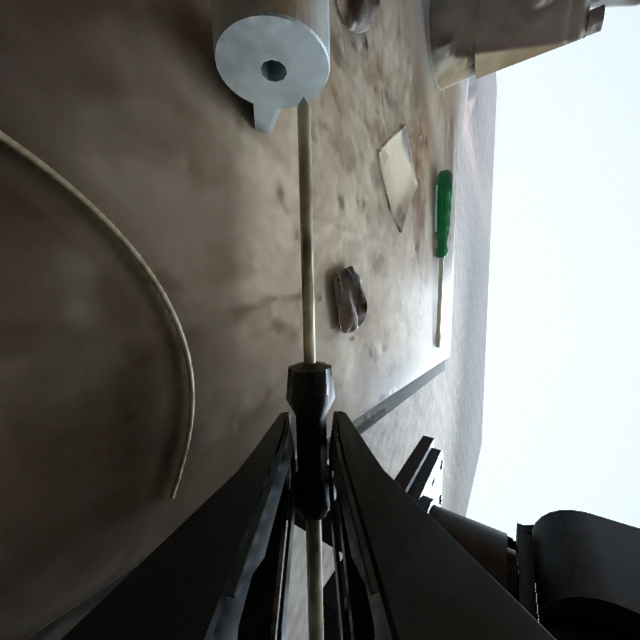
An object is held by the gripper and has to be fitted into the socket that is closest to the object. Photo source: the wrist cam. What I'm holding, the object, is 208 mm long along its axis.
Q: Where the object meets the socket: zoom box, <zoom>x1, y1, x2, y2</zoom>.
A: <zoom>200, 10, 380, 190</zoom>
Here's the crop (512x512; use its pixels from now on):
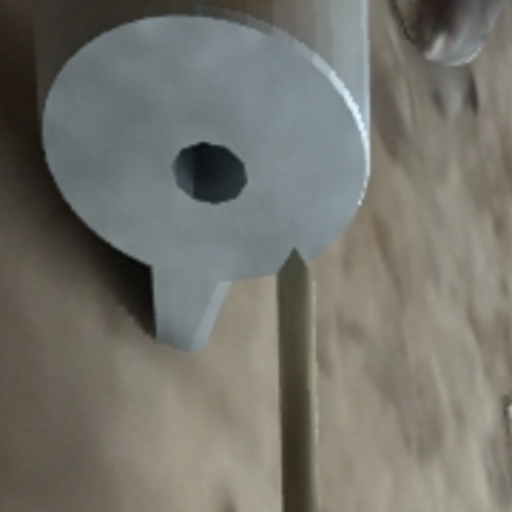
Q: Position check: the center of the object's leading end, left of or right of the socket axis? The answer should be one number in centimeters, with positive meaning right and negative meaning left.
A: 0.82
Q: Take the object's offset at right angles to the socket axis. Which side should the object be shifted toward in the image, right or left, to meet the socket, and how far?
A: Left, 8.2 mm
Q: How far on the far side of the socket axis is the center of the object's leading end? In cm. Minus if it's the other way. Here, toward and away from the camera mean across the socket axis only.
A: 0.16
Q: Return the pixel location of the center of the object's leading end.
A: (294, 246)
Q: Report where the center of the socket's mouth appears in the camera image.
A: (209, 174)
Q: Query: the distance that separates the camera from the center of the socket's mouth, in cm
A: 10.4 cm
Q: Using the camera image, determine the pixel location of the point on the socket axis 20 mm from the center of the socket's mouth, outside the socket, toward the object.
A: (216, 389)
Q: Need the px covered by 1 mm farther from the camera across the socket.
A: 8.3
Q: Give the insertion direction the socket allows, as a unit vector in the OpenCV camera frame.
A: [-0.02, -1.00, -0.09]
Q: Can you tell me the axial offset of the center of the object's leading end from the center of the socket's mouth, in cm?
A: 0.51
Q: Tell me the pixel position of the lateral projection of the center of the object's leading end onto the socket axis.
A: (211, 230)
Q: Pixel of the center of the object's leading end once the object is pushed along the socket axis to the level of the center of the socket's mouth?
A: (293, 192)
